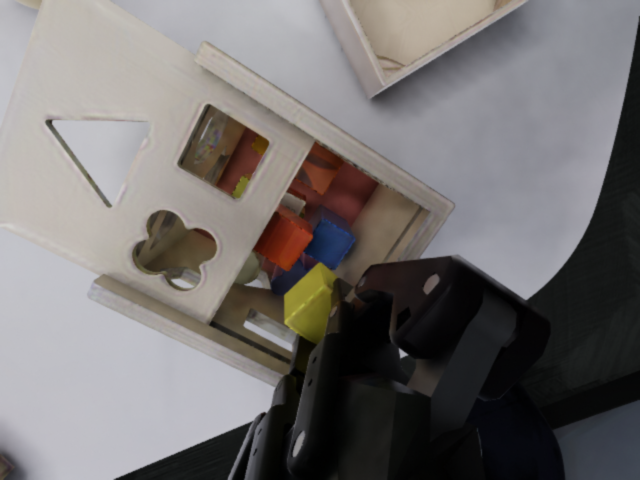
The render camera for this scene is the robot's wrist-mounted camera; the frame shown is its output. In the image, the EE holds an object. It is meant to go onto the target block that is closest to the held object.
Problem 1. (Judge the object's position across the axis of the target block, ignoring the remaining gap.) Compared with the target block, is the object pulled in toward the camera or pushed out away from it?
Pushed out

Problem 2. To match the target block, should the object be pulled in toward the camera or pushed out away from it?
Pulled in

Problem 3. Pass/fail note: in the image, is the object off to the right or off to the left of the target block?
Off to the left

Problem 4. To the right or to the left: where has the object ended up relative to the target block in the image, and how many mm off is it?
To the left, 9.7 mm

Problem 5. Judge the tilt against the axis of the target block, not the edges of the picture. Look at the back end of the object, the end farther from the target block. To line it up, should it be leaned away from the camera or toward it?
Toward it

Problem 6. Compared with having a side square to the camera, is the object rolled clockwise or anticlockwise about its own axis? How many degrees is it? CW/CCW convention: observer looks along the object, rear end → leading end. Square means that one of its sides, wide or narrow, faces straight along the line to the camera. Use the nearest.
34° anticlockwise

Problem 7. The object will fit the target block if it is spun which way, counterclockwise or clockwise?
counterclockwise

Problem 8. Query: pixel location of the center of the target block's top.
[328, 245]

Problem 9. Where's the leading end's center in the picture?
[319, 293]

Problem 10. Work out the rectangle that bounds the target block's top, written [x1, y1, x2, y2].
[300, 217, 357, 271]

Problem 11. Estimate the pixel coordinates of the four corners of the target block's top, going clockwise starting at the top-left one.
[322, 217], [357, 238], [334, 271], [300, 251]

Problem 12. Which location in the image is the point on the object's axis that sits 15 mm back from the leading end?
[322, 307]

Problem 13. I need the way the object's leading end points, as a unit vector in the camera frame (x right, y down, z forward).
[-0.11, -0.34, 0.93]

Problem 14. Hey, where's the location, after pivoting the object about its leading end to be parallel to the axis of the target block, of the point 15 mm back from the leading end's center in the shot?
[320, 306]

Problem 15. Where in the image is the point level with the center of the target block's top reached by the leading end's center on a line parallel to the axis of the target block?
[317, 264]

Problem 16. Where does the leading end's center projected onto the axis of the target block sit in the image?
[333, 270]
